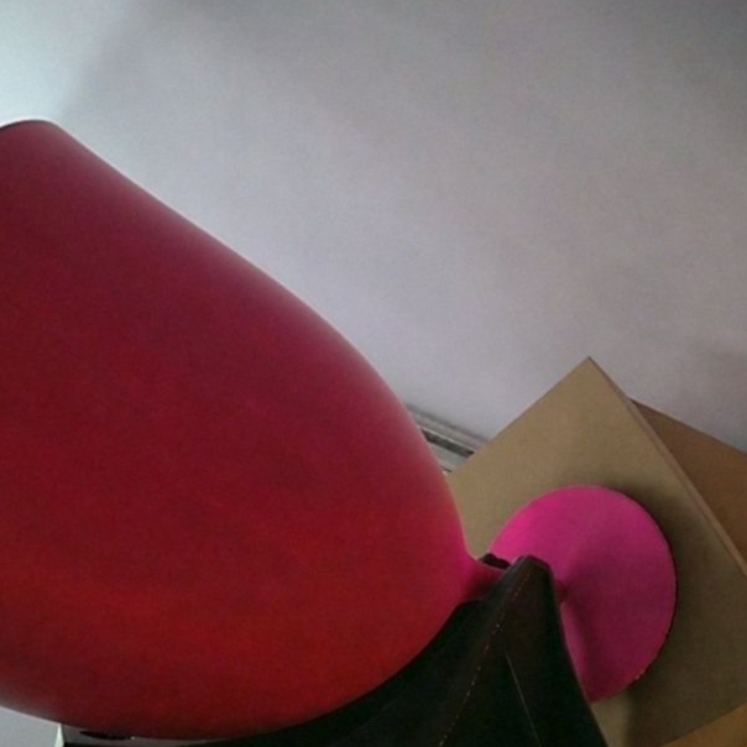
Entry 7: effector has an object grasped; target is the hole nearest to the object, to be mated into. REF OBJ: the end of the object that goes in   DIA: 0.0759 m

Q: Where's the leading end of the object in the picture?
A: x=566, y=594
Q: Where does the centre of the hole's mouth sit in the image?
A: x=568, y=596
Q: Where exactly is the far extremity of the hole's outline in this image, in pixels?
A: x=483, y=580
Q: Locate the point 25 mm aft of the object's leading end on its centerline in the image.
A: x=523, y=588
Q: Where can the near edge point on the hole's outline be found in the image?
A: x=675, y=610
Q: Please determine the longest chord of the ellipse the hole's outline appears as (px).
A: 219
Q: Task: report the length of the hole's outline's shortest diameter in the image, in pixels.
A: 192
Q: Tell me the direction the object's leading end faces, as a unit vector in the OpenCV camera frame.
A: [0.68, 0.43, 0.59]
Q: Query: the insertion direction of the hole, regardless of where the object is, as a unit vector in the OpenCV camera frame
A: [0.66, 0.45, 0.60]
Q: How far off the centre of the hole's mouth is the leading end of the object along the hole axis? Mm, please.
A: 10 mm
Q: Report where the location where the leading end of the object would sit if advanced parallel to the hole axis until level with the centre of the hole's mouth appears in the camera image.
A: x=580, y=596
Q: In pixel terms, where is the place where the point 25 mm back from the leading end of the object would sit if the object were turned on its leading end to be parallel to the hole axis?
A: x=525, y=587
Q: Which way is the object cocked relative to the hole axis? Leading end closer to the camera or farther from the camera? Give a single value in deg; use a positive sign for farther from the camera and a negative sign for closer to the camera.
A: -1
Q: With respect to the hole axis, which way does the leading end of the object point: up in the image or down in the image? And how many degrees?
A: 1° up
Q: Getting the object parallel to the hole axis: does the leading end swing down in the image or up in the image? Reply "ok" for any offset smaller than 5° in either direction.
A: ok
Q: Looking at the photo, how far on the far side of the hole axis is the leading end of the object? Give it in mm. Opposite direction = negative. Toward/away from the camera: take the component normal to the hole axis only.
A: -5
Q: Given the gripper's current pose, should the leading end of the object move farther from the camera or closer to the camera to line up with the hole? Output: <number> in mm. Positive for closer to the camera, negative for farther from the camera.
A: -5
